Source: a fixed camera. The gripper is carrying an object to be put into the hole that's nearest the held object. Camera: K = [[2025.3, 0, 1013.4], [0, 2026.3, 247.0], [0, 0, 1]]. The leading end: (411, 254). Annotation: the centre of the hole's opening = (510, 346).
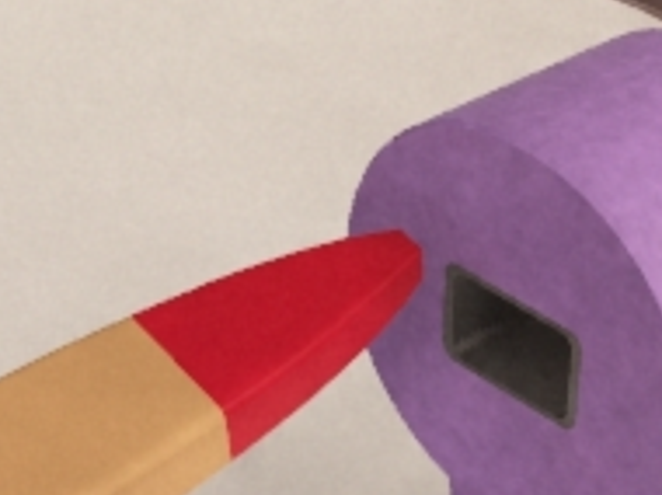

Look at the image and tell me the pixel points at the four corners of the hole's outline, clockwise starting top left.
(454, 269), (572, 339), (566, 423), (451, 352)
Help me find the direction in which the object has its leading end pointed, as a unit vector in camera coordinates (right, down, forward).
[0.65, -0.48, 0.59]
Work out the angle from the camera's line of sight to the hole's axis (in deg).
54.1 deg
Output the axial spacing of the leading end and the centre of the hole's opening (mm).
3.4 mm
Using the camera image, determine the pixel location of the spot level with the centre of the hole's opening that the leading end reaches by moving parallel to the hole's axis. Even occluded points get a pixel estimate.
(444, 237)
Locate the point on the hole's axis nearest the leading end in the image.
(478, 364)
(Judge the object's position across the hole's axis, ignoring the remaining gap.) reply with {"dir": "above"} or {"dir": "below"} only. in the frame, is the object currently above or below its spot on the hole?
{"dir": "above"}
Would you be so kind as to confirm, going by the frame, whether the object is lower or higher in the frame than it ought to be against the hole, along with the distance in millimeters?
Higher, 9.9 mm
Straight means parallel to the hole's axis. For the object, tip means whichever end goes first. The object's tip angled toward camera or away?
toward
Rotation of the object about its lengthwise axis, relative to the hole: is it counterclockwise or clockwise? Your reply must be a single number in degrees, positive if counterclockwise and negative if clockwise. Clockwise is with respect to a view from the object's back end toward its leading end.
-10.6
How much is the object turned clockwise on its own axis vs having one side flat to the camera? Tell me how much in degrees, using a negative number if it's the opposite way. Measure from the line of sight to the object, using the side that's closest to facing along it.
-33.6
